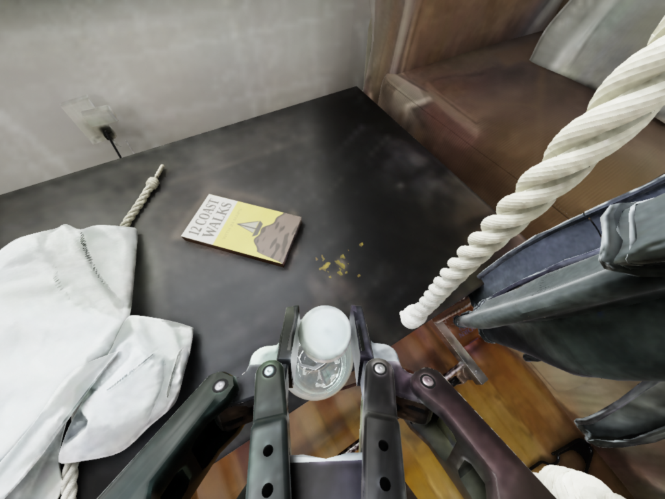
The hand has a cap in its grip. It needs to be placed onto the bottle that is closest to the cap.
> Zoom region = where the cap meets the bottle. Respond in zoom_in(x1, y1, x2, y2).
zoom_in(280, 290, 390, 400)
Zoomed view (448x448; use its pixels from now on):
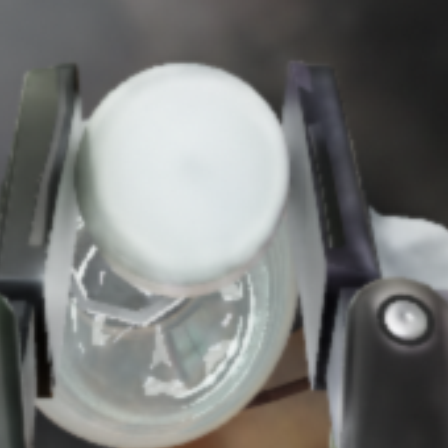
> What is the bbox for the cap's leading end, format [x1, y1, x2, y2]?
[81, 86, 285, 297]
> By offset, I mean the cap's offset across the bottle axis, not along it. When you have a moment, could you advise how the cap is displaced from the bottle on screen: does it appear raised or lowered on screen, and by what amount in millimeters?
Raised, 5.6 mm
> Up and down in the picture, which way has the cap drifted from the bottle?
Up
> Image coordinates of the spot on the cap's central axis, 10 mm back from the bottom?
[182, 169]
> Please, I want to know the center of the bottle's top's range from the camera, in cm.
15.8 cm
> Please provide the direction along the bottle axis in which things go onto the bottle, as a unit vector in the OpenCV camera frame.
[-0.03, 0.47, 0.88]
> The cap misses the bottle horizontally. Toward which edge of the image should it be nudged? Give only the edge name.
left
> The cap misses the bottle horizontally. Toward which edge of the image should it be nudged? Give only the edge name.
left
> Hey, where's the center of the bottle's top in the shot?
[131, 233]
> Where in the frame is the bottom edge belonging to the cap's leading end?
[181, 298]
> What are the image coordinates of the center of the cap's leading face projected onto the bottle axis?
[129, 227]
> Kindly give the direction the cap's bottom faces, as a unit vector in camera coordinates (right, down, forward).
[-0.01, 0.53, 0.85]
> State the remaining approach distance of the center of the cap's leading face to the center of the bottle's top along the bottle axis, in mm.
Unclear when looking along the axis: roughly 3 to 20 mm. A look from the side would help.
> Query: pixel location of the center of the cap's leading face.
[183, 186]
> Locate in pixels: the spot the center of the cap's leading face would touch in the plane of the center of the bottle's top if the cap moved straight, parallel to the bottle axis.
[183, 193]
